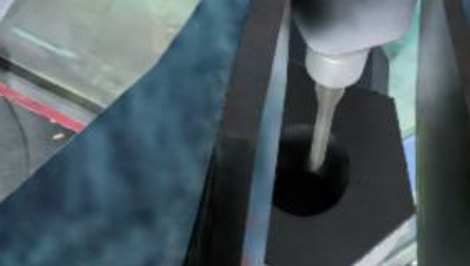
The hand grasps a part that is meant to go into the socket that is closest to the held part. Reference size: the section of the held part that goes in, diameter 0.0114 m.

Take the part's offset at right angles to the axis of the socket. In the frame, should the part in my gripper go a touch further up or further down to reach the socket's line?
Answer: up

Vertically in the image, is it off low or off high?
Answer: Low

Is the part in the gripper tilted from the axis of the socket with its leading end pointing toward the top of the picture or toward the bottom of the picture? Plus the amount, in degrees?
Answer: 19° down

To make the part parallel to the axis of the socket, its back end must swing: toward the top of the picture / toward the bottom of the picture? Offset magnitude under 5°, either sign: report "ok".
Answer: down

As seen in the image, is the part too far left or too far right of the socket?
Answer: Too far right
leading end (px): (315, 166)
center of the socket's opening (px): (303, 169)
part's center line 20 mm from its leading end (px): (329, 89)
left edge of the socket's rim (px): (257, 170)
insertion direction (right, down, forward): [0.01, 0.30, 0.95]
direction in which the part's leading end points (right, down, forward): [-0.06, 0.60, 0.80]

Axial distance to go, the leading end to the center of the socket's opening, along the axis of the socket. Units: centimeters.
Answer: Can't tell exactly from nearly end-on: about 0.00 to 1.80 cm. A look from the side would settle it.
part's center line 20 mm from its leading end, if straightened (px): (319, 136)
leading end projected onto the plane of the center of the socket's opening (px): (314, 175)
